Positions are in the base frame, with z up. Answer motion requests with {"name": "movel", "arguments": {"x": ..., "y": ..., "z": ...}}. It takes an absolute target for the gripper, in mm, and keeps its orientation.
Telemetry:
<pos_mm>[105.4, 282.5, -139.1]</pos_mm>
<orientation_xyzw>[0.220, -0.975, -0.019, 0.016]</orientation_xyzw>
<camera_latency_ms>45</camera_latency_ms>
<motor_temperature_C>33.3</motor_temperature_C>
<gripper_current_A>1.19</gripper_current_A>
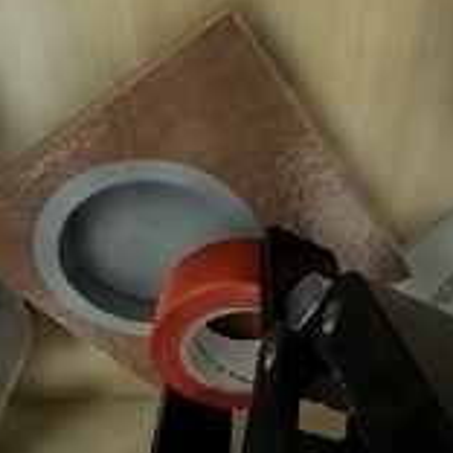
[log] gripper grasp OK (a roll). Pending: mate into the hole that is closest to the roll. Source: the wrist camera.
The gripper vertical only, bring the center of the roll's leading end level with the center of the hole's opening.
{"name": "movel", "arguments": {"x": 105.4, "y": 282.5, "z": -143.9}}
